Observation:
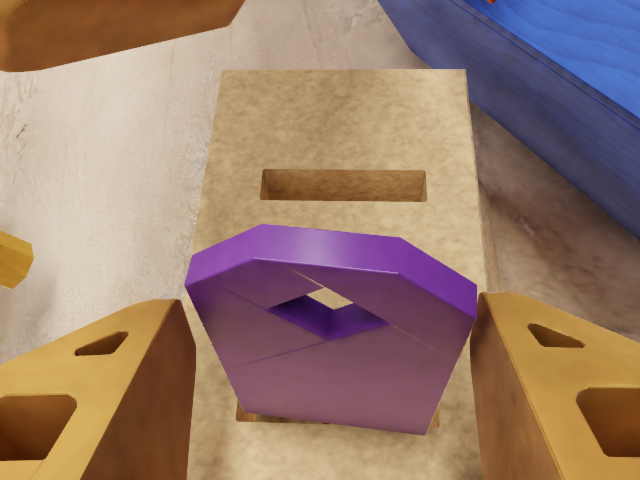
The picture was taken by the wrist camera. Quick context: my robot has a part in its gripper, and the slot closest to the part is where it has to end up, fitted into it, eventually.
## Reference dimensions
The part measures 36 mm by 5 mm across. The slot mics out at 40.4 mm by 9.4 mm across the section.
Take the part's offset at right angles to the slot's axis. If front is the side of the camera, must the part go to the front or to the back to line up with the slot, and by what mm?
To the back, 2.5 mm.
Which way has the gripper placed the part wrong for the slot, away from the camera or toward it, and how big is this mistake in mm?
Toward the camera, 2.5 mm.
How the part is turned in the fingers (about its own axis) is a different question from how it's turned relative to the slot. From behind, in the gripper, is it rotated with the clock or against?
with
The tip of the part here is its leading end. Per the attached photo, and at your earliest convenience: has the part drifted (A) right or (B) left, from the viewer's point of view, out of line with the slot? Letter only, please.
B
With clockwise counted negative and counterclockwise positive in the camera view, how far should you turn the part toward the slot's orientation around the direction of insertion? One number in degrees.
+5°
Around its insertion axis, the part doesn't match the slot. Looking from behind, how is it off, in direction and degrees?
Clockwise by 5°
